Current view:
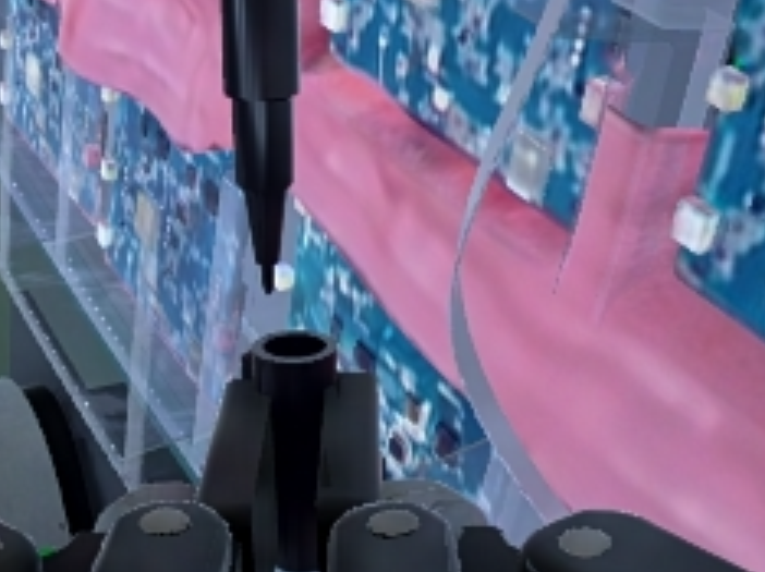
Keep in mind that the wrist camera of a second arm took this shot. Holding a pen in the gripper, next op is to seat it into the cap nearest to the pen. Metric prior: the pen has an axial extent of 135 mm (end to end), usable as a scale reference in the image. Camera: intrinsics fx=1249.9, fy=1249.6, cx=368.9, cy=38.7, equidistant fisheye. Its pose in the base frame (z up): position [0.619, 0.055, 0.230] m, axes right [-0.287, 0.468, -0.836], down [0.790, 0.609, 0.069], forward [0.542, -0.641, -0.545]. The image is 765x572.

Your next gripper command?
Shift the pen 3.0 mm right and 3.7 mm toward the camera. Then guide it straight in.
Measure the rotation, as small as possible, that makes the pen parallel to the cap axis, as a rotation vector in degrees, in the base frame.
[0, 0, 0]
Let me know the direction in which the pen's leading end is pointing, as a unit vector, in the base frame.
[0.86, 0.51, -0.03]
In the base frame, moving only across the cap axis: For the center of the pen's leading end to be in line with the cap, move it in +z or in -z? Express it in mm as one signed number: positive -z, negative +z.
0.9
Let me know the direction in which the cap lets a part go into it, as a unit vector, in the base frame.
[0.86, 0.50, -0.03]
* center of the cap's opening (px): (294, 346)
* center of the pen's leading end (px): (268, 294)
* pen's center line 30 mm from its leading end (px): (261, 64)
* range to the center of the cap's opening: 16.0 cm
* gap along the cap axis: 5.9 mm
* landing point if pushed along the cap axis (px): (270, 336)
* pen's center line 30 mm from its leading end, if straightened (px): (260, 64)
